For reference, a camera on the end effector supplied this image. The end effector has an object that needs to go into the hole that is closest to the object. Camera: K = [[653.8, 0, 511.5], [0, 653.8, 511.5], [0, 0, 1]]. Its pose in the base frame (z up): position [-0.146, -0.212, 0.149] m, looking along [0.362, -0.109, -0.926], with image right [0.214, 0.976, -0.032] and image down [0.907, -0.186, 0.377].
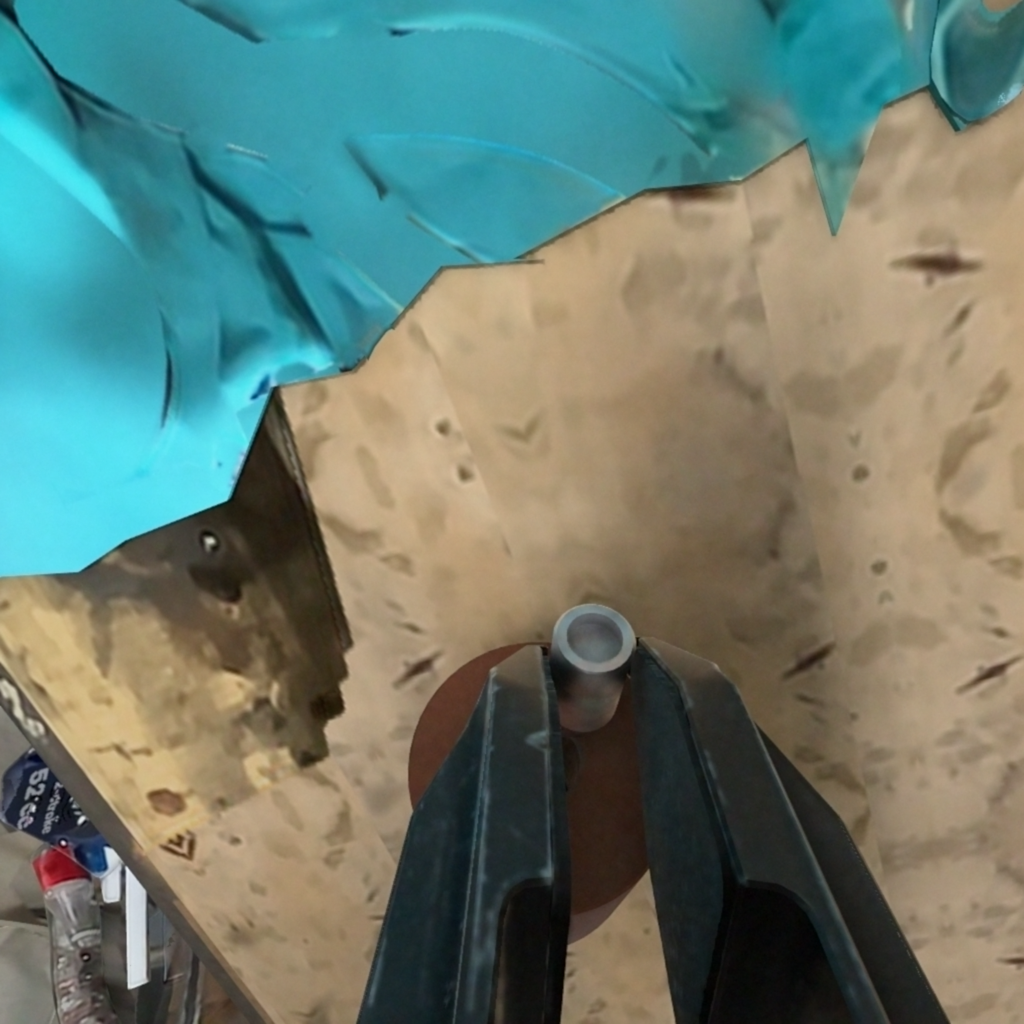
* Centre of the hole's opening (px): [543, 760]
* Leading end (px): [571, 735]
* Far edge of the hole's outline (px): [551, 725]
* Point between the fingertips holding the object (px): [584, 649]
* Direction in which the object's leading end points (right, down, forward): [-0.03, 0.66, 0.75]
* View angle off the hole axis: 20°
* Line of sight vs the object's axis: 23°
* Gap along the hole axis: 5 mm
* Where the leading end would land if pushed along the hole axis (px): [568, 746]
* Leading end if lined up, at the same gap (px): [545, 749]
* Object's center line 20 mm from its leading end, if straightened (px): [583, 687]

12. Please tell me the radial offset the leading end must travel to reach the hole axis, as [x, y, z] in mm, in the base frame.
[0.0, -4.9, 2.5]

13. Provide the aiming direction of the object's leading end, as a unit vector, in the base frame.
[0.86, -0.23, -0.45]

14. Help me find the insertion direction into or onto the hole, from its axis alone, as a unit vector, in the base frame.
[0.86, -0.23, -0.46]

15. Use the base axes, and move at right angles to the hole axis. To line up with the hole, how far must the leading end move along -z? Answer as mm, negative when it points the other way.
-3

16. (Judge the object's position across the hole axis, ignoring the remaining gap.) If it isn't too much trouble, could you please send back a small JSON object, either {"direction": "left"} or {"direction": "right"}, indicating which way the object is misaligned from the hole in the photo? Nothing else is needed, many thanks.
{"direction": "right"}

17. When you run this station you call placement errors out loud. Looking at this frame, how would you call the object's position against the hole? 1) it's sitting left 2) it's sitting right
2

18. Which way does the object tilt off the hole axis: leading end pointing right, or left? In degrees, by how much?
0°

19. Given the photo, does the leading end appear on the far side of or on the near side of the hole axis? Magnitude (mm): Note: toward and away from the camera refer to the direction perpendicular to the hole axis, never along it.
4 mm to the far side

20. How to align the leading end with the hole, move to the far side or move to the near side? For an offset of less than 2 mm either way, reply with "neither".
Near side

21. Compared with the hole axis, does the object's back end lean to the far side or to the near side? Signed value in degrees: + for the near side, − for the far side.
-1
